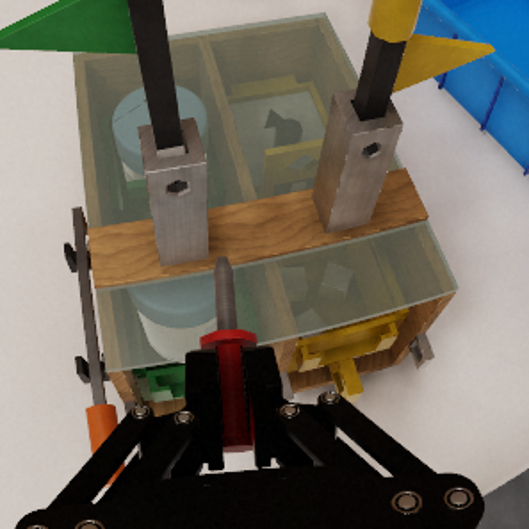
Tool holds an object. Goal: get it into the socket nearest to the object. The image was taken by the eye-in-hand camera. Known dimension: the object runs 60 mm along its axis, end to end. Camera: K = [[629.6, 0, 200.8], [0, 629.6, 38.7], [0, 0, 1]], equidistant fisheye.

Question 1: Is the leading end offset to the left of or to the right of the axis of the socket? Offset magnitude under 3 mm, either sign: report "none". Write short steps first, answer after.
Leading end at (222, 258), socket at (177, 188)
Gap along the axis ≈ 30.1 mm
Pushed straight in, it lands at (202, 179)
Its miss has a component of 26.2 px to the right
Scale that way ≈ 2.99 px/mm
Offset = 26.2 / 2.99 = 8.8 mm
Final answer: right
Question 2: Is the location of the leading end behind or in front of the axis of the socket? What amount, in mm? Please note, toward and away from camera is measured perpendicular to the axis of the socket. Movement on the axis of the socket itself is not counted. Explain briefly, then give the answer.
Leading end at (222, 258), socket at (177, 188)
Gap along the axis ≈ 30.1 mm
Pushed straight in, it lands at (202, 179)
Its miss has a component of 2.8 px toward the viewer
Scale that way ≈ 1.64 px/mm
Offset = 2.8 / 1.64 = 1.7 mm
Final answer: in front, 1.7 mm
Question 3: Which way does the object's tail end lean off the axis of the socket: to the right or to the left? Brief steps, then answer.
Leading end at (222, 258)
50 mm back along its center line: (233, 415)
If it were straight, that would be at (261, 411)
The difference has a component of 27.9 px to the left
At about 3.73 px/mm, that's 27.9 / 3.73 = 7.5 mm
Its tail end leans asin(7.5 / 50) = 9° that way, so its leading end points to the right
Final answer: left
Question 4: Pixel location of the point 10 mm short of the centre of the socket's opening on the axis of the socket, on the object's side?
(183, 213)
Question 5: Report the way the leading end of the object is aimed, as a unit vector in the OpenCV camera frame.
[-0.04, -0.67, 0.74]
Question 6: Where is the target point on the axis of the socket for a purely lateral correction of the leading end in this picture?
(194, 266)
